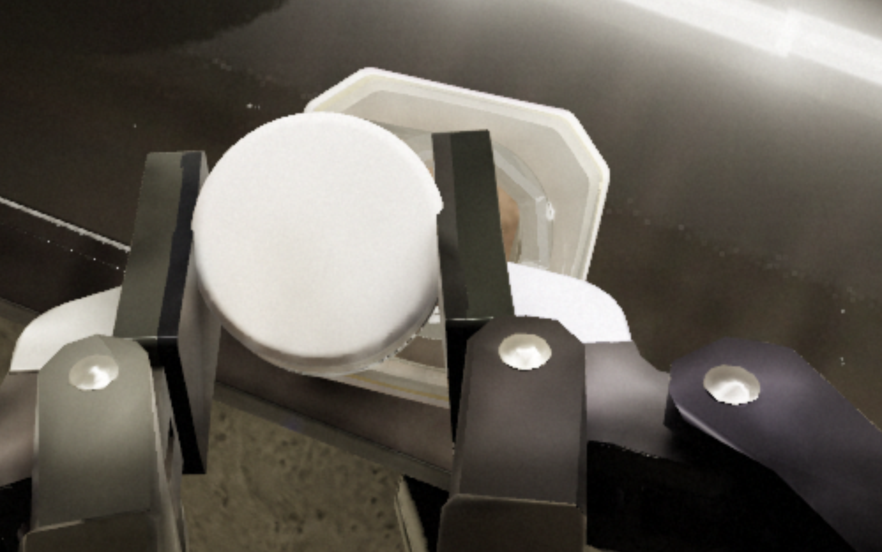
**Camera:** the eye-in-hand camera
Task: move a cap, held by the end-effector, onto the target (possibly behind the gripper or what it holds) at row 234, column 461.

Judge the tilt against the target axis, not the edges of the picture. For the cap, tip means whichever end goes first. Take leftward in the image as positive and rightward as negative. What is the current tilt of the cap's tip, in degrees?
-3°
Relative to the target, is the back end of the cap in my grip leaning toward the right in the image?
No
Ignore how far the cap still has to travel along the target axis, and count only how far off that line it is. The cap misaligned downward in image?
Yes
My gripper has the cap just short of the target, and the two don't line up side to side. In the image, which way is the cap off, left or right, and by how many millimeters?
Left, 19.0 mm
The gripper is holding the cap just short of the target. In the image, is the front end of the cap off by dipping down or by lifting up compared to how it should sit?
down
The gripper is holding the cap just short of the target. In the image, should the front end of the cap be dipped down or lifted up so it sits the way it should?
up
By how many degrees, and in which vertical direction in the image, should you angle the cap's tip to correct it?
5° up
